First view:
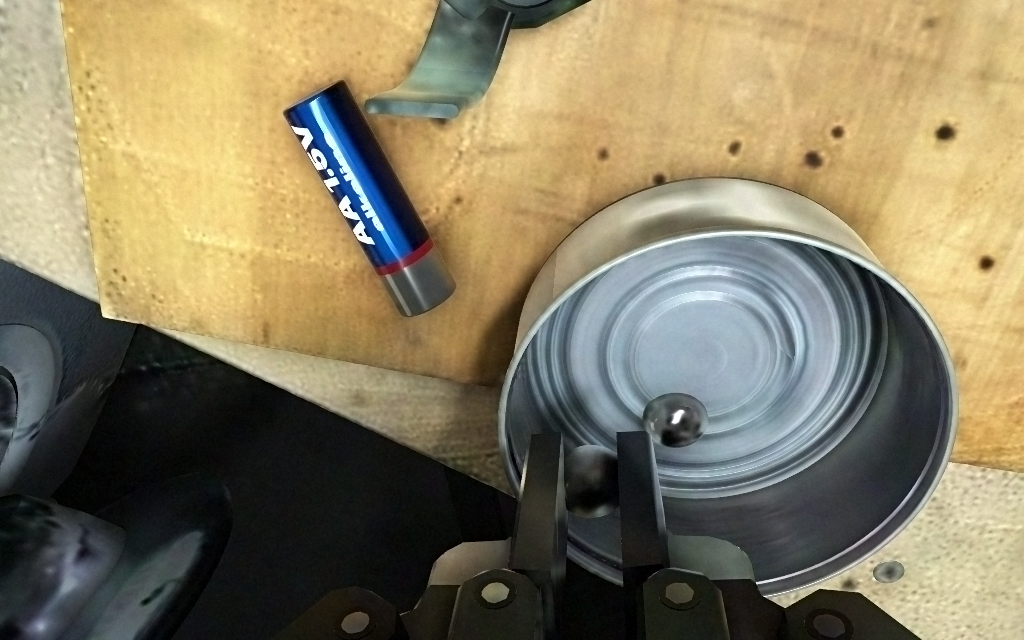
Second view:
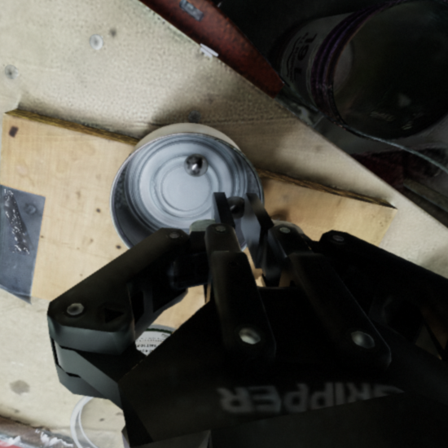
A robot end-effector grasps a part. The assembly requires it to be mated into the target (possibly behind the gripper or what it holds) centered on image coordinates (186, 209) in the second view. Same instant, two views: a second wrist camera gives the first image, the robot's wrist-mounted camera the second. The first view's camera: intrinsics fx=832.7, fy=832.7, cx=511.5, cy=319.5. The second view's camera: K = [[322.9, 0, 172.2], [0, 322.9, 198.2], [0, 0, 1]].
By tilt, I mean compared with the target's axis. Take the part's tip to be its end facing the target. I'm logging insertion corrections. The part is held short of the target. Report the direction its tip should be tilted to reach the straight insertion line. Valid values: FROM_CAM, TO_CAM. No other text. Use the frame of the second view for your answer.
FROM_CAM

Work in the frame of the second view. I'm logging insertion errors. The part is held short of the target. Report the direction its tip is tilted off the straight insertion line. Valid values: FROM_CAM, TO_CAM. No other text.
TO_CAM

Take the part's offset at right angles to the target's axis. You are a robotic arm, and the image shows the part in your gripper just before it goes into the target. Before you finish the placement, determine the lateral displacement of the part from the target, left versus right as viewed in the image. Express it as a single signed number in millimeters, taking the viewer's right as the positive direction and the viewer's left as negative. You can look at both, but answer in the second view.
+25.5 mm

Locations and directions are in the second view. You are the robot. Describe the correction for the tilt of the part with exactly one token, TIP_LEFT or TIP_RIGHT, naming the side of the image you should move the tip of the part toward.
TIP_LEFT

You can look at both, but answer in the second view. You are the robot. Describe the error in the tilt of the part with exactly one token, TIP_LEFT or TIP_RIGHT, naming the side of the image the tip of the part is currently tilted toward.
TIP_RIGHT

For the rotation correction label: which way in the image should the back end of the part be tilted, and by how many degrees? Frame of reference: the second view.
Right, 2.1°
